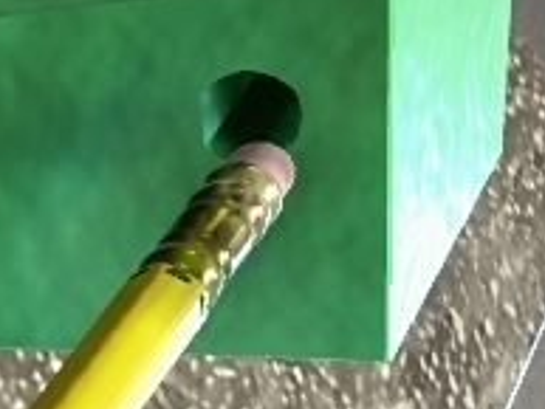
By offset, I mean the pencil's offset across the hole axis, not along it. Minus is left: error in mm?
4 mm

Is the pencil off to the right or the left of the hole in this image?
The right

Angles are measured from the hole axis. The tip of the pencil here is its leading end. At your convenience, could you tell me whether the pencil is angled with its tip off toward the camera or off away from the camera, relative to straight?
Toward

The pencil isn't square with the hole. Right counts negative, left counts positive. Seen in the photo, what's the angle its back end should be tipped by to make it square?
-2°
